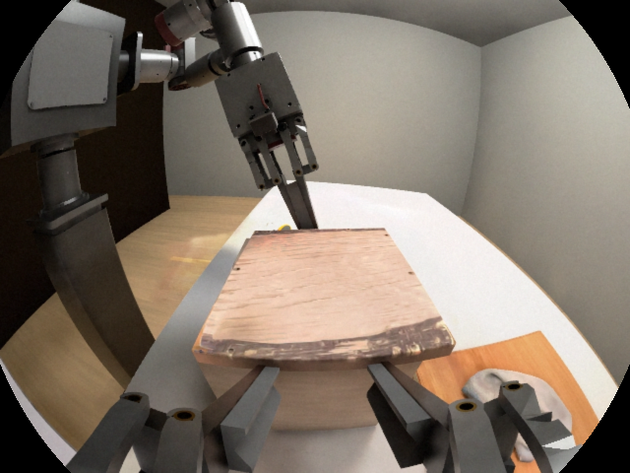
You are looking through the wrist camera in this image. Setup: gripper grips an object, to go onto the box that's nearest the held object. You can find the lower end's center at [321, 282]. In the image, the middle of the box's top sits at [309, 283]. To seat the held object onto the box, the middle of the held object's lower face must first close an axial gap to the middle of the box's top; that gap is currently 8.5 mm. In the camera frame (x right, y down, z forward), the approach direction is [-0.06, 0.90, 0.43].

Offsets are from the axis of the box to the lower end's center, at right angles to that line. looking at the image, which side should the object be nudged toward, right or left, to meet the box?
left

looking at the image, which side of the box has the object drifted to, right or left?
right

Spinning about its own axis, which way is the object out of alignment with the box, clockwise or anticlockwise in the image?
It's out clockwise.

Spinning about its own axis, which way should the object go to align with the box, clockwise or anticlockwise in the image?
It should go anticlockwise.

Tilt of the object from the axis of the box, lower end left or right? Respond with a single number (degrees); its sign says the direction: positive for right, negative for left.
5

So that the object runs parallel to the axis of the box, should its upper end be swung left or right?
Right

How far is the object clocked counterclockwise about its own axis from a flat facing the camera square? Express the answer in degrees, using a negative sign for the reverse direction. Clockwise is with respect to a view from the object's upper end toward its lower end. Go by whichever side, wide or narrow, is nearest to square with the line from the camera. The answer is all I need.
1

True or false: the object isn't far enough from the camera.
True

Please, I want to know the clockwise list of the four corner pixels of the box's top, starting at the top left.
[245, 237], [369, 241], [426, 357], [192, 356]

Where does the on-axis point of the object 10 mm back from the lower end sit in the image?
[321, 272]

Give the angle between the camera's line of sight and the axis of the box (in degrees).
53°

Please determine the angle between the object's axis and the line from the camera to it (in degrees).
54°

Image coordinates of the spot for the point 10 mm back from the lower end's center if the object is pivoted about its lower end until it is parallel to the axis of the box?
[322, 272]

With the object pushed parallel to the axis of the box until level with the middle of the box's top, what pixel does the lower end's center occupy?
[321, 290]

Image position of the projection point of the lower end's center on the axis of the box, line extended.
[310, 275]
